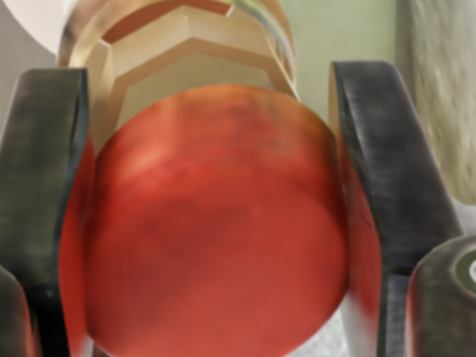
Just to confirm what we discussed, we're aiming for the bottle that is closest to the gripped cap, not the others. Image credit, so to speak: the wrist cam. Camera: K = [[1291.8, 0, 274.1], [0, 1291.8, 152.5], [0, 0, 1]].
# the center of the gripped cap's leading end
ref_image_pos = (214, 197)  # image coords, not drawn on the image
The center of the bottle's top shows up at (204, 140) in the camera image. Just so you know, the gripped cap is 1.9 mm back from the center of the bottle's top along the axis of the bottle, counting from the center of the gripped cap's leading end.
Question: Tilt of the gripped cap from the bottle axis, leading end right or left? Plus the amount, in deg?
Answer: Right, 4 degrees

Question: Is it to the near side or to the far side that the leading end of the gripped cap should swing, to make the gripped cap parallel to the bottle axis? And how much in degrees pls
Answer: Far side, 4 degrees

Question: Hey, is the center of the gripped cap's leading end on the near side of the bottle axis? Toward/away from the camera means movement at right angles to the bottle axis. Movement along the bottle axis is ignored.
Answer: No

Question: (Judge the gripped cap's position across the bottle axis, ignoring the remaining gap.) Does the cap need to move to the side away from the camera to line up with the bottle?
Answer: No
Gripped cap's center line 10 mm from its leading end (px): (221, 254)
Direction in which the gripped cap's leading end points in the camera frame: [-0.10, -0.49, 0.87]
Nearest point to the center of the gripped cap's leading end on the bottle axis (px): (206, 148)
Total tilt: 6 degrees
